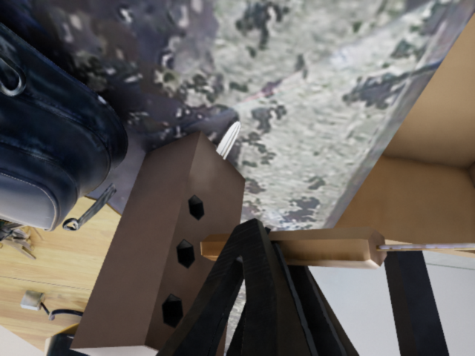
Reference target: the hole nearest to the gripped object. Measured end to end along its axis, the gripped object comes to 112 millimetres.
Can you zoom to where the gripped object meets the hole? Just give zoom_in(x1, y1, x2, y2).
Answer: zoom_in(140, 210, 240, 310)
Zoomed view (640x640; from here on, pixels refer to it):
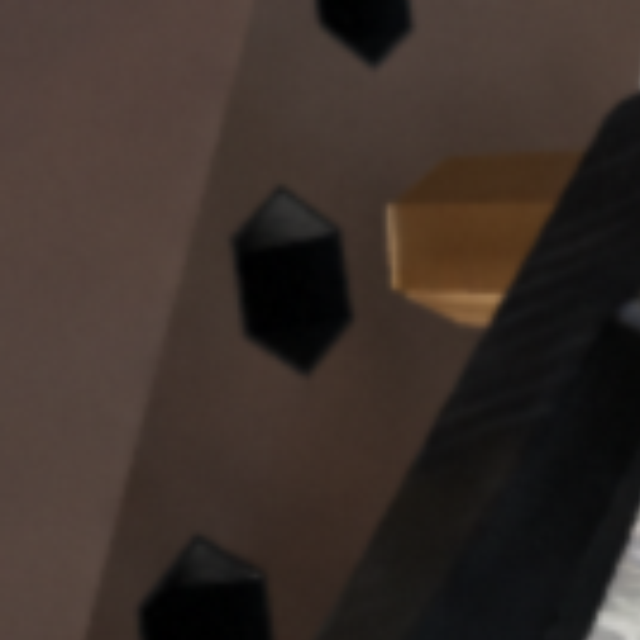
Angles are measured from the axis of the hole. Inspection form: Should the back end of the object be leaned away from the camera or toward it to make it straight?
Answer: The back end should be leaned 21° away from the camera.
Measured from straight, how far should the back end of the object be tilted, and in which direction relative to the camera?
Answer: 21°, away from the camera
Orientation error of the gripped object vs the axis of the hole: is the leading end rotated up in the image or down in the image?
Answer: Up
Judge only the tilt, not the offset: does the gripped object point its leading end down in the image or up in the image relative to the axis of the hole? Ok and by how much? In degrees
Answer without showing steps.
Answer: Up, 7°
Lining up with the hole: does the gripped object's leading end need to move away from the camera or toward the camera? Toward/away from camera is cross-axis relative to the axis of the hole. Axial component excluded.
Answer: Toward
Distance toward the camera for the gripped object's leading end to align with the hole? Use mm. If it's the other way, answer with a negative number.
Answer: +4.9
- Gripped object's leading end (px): (441,239)
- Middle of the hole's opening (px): (293,280)
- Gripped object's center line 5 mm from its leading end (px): (483,239)
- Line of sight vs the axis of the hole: 50°
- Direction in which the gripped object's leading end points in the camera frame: [-0.62, 0.16, 0.77]
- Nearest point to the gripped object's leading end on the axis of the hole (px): (400,257)
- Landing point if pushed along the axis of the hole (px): (336,262)
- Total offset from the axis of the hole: 4.9 mm
